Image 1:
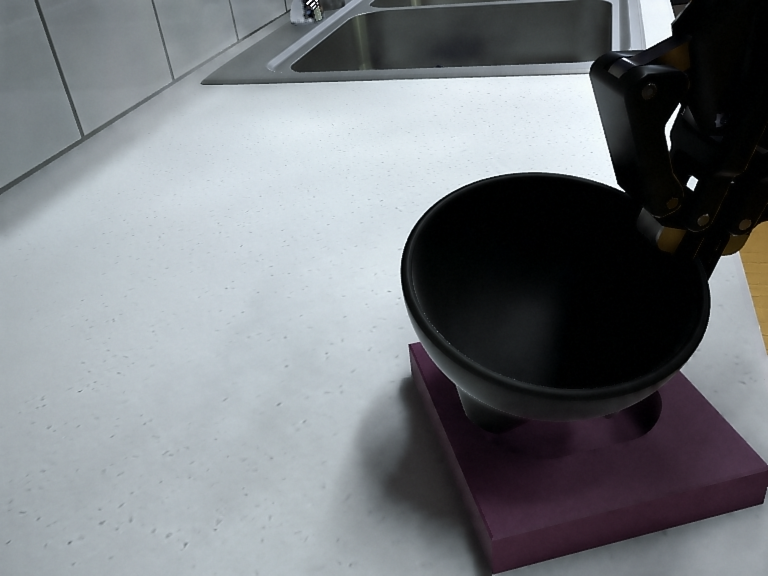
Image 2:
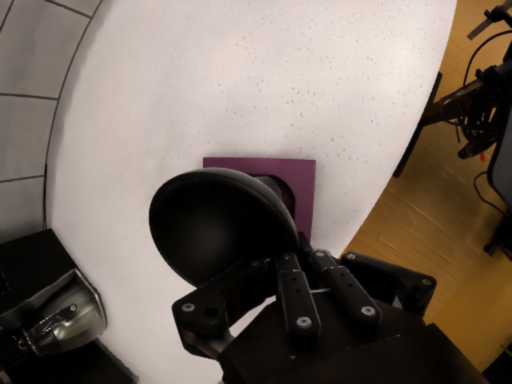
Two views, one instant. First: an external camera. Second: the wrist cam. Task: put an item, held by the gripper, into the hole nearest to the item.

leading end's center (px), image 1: (530, 359)
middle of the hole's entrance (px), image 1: (555, 387)
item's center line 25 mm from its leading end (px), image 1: (538, 326)
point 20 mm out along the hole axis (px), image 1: (555, 353)
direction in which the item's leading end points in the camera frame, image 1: [0.01, 0.66, 0.75]
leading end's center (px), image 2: (240, 208)
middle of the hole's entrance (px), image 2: (252, 215)
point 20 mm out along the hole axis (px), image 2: (246, 220)
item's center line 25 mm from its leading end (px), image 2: (232, 223)
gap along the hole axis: 12.0 mm
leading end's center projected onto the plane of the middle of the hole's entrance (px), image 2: (245, 206)
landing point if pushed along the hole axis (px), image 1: (530, 379)

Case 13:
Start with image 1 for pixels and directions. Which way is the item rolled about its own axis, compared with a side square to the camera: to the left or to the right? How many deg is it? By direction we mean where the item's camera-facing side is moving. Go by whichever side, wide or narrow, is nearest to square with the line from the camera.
right, 27 deg

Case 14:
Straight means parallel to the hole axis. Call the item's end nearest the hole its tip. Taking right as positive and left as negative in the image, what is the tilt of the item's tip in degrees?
-8°

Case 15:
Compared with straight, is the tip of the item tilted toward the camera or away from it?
The tip is tilted 16° away from the camera.

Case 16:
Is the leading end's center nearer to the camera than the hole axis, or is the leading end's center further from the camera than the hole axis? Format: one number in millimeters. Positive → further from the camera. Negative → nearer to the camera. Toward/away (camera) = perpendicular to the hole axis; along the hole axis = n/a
4.7
